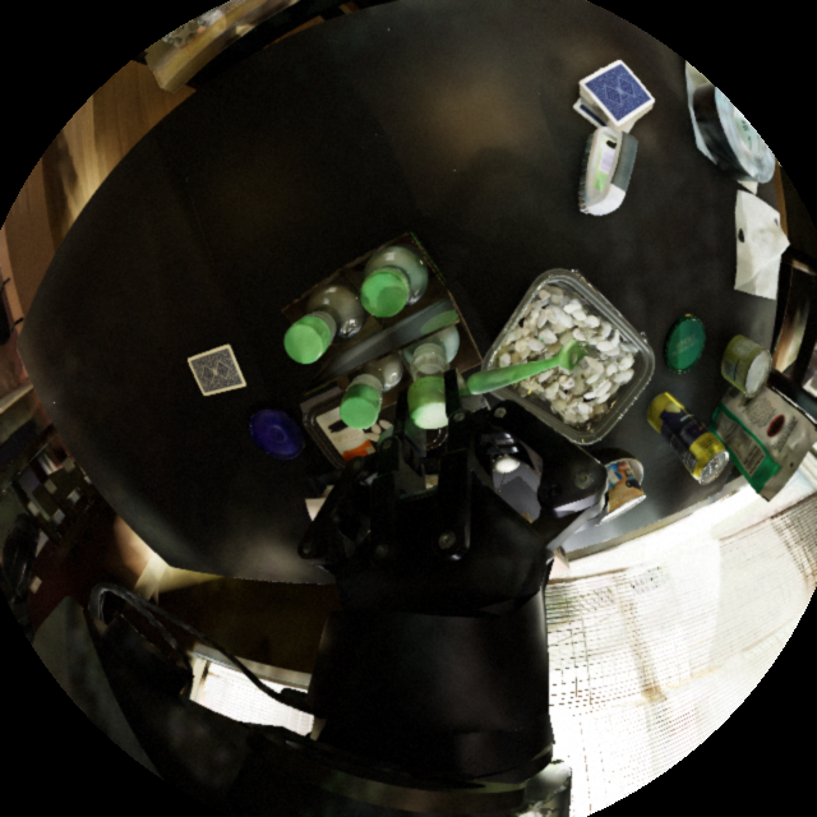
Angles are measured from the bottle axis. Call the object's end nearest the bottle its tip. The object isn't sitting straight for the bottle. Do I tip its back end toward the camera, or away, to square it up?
Toward

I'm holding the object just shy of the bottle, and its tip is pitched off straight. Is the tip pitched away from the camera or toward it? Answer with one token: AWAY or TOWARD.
TOWARD

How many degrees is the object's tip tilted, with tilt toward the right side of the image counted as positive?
-6°

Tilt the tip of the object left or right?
Right

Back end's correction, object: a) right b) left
b

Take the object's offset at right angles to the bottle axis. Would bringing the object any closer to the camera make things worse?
No

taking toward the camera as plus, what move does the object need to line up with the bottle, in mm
+2.5 mm
